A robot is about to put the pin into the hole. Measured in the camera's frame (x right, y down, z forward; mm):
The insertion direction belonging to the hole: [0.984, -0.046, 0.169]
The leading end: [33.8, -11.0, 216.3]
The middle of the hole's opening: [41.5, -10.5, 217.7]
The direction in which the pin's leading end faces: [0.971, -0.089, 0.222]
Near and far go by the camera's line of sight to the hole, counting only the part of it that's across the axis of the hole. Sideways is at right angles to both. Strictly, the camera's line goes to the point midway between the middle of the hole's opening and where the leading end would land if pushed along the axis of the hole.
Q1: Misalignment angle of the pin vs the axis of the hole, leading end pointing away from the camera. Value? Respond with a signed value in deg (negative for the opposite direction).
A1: 3

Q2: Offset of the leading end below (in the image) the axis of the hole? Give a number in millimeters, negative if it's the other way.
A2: -0.8

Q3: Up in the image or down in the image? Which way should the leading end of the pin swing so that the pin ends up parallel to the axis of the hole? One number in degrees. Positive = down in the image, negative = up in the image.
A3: 2
